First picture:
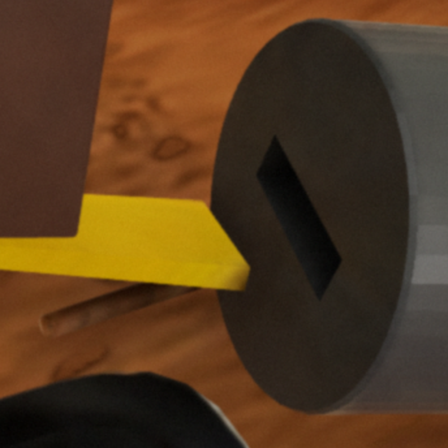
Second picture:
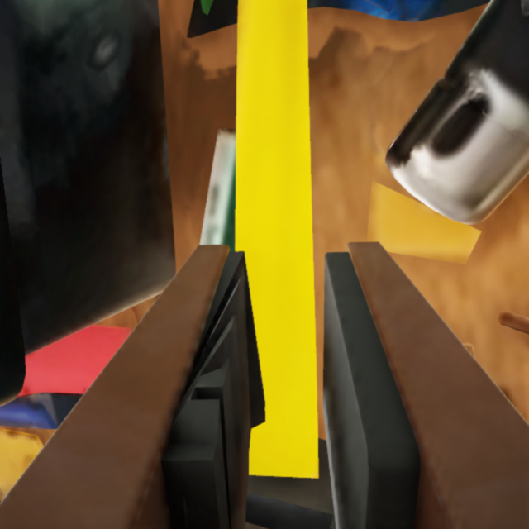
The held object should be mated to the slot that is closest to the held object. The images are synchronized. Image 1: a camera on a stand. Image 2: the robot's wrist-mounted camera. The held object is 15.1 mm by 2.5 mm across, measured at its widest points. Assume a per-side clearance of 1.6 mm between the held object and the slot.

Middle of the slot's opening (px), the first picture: (296, 215)
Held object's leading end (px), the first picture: (222, 243)
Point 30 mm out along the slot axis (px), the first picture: (13, 206)
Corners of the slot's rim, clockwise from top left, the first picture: (274, 134), (342, 260), (319, 301), (255, 175)
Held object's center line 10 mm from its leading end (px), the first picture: (127, 237)
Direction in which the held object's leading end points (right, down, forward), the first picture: [0.98, 0.08, 0.16]
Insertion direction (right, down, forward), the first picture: [0.97, 0.04, 0.24]
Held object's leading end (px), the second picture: (275, 470)
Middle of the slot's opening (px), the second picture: (279, 515)
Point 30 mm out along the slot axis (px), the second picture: (262, 382)
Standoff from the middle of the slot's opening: 7 mm
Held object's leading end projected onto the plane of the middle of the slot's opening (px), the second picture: (279, 498)
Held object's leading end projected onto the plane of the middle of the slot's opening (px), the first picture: (288, 245)
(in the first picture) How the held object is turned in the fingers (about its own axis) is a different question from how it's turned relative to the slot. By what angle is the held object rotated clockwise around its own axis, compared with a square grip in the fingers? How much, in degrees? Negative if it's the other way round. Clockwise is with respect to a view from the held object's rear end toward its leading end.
1
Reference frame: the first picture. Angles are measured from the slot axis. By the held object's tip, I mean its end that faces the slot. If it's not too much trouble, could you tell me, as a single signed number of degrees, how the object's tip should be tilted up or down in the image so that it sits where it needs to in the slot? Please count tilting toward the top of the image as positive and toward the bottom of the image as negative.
+2°
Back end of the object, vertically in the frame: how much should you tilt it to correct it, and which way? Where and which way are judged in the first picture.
2°, down
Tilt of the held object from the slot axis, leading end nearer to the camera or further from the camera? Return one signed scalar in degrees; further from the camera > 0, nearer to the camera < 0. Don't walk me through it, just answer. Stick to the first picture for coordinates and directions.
-4
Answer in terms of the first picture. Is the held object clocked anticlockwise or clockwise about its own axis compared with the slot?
Anticlockwise
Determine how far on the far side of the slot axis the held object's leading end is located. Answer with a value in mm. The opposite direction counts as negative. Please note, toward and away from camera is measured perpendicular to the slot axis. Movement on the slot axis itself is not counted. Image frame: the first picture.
1
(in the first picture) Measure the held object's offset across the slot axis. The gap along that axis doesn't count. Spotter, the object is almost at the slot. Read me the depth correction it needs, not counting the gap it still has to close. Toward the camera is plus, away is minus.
+1 mm
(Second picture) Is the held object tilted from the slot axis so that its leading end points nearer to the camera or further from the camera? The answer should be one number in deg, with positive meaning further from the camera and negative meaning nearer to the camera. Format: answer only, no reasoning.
1
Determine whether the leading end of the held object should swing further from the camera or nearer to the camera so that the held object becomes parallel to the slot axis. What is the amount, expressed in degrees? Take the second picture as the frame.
1° nearer
